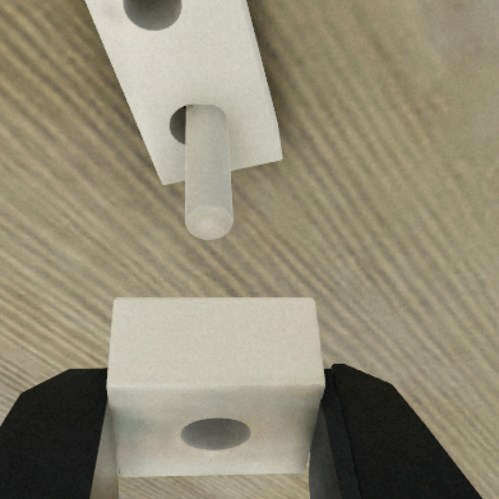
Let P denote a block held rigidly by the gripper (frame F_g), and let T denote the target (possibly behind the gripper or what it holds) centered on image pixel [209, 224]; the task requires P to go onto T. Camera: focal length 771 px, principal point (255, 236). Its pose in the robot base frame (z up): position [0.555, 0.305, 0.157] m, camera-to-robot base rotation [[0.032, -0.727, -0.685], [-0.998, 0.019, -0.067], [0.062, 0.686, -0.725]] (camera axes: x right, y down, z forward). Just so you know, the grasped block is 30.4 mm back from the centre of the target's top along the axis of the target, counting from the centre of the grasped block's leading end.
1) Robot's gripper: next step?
Tilt the block's tail end 6° closer to the camera, pivoting on its leading end. Move the block 0.8 mm farther from the camera. Then guide it straight on.
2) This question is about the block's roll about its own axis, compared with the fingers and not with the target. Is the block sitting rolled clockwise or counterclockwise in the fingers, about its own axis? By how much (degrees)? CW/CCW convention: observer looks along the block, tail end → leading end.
2° clockwise
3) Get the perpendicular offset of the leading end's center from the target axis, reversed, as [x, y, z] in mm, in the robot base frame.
[-0.8, 0.0, 0.0]
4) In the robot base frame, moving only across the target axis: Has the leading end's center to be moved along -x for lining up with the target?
Yes
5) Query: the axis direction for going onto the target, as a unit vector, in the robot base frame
[0.00, 0.00, -1.00]
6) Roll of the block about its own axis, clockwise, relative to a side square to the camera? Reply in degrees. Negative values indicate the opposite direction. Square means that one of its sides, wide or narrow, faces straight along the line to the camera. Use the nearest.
+2
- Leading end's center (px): (213, 348)
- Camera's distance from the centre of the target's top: 14.7 cm
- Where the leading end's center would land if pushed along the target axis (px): (209, 221)
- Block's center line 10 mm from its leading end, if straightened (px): (214, 400)
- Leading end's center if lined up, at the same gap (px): (213, 351)
